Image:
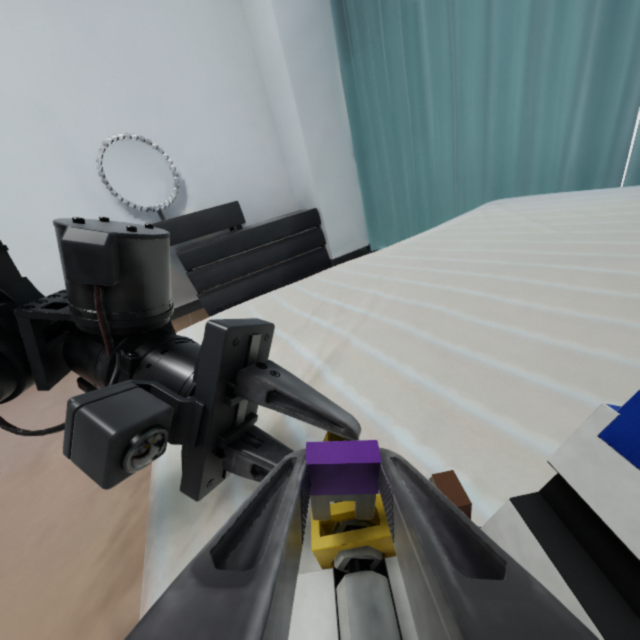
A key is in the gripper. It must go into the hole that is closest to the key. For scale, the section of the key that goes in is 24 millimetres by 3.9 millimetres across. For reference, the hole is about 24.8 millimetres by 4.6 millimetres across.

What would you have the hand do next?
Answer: Swing the key's tail end 10 degrees to the left and 5 degrees further from the camera, pivoting on its leading end. Twist it 3 degrees anticlockwise, as seen from its tail end. Move the key 1.6 mm to the right and 0.7 mm nearer to the camera. Then push it straight in.
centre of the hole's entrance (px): (348,521)
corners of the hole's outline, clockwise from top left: (319,518), (376,506), (380,524), (319,536)
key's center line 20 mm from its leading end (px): (342,490)
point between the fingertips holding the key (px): (342,464)
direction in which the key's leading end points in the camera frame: [0.04, 0.88, 0.47]
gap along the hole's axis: 3.2 mm
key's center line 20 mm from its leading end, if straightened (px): (331,489)
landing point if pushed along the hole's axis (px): (344,521)
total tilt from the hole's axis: 12 degrees
